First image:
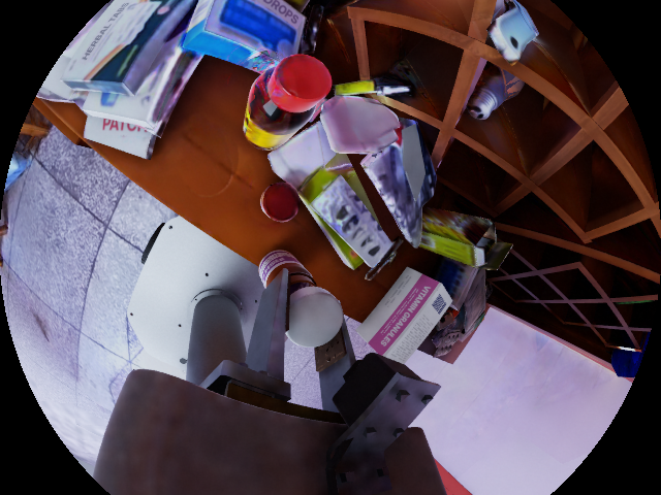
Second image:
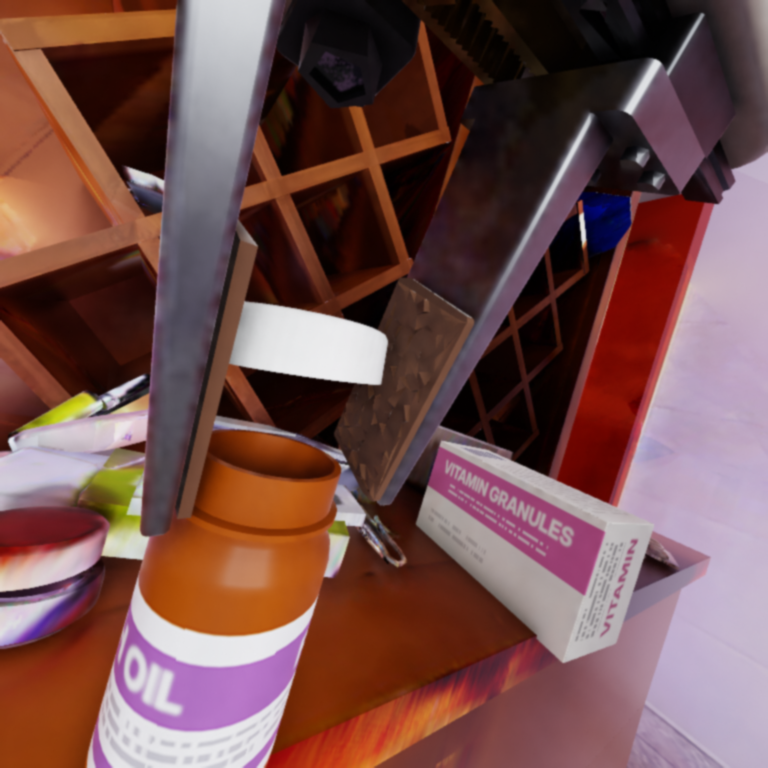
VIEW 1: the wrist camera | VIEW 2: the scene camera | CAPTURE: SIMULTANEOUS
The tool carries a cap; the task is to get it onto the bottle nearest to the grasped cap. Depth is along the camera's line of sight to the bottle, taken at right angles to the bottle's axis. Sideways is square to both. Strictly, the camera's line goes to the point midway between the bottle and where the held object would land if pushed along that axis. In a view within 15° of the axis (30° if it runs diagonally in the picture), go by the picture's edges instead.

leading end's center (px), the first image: (309, 314)
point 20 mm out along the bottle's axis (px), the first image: (309, 315)
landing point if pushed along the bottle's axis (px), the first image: (300, 300)
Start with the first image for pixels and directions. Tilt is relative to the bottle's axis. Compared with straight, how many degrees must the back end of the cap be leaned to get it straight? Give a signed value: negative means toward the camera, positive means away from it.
+7°
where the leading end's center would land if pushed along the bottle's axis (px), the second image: (274, 452)
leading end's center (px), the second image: (298, 370)
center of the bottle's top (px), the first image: (299, 300)
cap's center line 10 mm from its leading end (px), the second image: (305, 325)
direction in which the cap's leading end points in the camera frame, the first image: [-0.38, -0.15, 0.91]
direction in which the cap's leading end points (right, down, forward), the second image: [-0.16, 0.99, 0.04]
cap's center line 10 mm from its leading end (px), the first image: (314, 321)
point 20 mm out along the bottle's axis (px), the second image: (299, 365)
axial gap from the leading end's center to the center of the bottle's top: 18.7 mm
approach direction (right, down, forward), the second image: [-0.29, 0.96, 0.02]
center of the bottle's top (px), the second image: (273, 452)
